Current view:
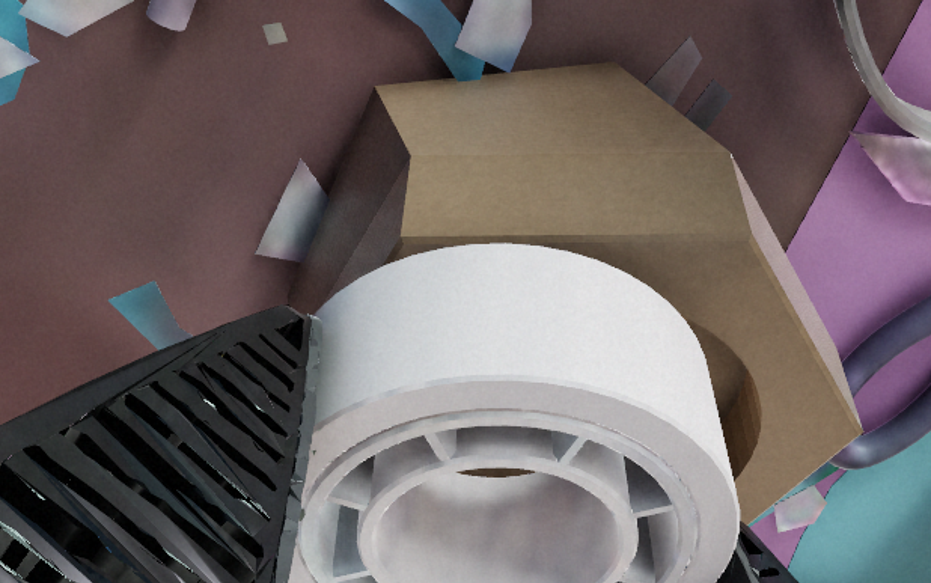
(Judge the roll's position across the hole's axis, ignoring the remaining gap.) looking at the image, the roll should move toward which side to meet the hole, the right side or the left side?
the right side
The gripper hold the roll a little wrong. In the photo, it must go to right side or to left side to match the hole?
Right side
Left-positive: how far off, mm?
9.6 mm
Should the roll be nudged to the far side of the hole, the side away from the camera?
Yes
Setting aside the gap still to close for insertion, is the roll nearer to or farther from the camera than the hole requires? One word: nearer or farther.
nearer
